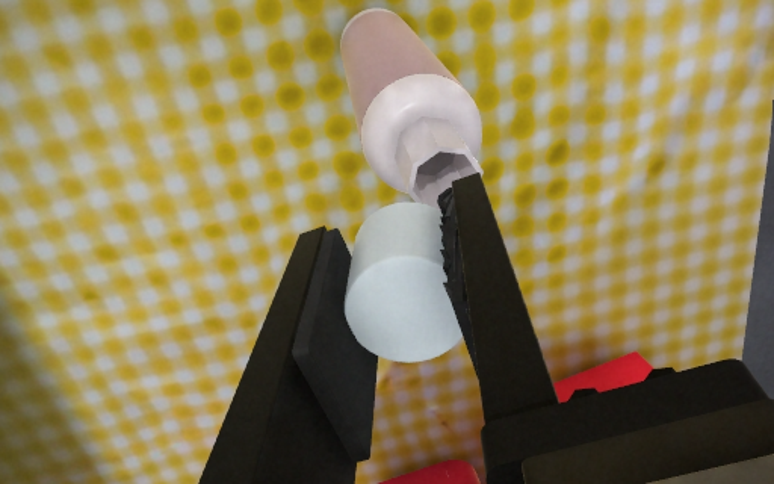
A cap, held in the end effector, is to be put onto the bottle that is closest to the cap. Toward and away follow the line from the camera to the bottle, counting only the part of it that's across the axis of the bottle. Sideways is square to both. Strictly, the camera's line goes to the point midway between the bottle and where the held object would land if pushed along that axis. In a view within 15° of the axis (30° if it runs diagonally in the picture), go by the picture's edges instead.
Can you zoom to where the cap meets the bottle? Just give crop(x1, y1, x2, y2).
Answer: crop(190, 60, 500, 370)
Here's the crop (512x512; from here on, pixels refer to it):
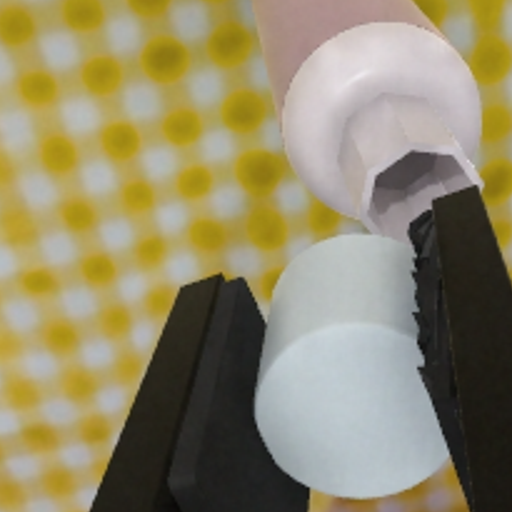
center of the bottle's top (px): [421, 199]
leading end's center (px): [360, 314]
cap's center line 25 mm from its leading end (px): [359, 413]
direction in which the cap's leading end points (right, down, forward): [0.03, -0.47, 0.88]
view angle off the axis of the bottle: 28.8°
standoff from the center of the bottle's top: 22.2 mm
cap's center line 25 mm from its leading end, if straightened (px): [393, 422]
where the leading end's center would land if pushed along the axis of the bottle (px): [337, 242]

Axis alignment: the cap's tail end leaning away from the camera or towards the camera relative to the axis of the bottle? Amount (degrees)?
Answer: towards, 6.8°

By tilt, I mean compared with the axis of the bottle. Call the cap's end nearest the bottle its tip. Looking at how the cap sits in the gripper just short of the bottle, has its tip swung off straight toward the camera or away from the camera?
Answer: Its tip has swung 6.8° away from the camera.

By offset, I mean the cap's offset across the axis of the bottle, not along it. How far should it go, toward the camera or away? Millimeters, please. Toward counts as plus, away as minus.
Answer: +1.5 mm

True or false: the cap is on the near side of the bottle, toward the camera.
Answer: False

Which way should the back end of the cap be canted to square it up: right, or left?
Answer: It should be canted right.

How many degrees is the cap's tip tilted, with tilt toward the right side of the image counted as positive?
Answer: 7.8°
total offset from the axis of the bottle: 15.0 mm
